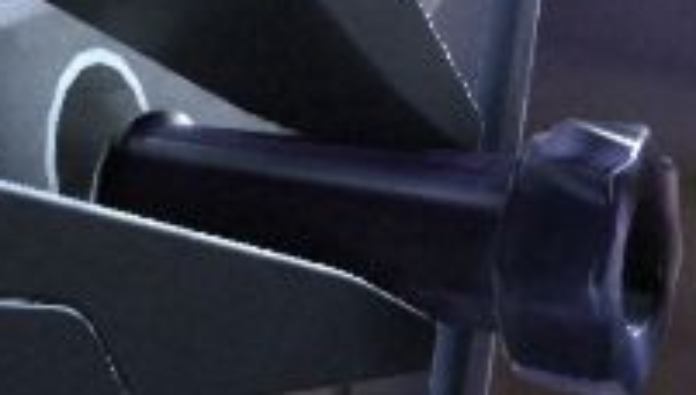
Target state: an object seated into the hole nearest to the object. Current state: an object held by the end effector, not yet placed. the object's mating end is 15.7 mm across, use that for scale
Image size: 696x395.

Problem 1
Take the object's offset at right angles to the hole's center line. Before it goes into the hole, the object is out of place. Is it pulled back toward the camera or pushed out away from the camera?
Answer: Pushed out
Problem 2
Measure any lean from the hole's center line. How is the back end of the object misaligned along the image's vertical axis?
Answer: Tilted down
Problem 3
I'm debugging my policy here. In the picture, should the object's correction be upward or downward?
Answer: Upward
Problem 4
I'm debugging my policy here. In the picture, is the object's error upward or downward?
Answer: Downward
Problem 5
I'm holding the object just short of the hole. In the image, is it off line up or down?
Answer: down
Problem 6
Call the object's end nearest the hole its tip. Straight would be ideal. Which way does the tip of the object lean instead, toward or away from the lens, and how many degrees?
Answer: Away from the lens, 12°
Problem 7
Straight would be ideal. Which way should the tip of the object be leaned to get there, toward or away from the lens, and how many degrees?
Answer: Toward the lens, 12°
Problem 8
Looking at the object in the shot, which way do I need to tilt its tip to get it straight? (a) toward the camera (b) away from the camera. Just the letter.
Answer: a
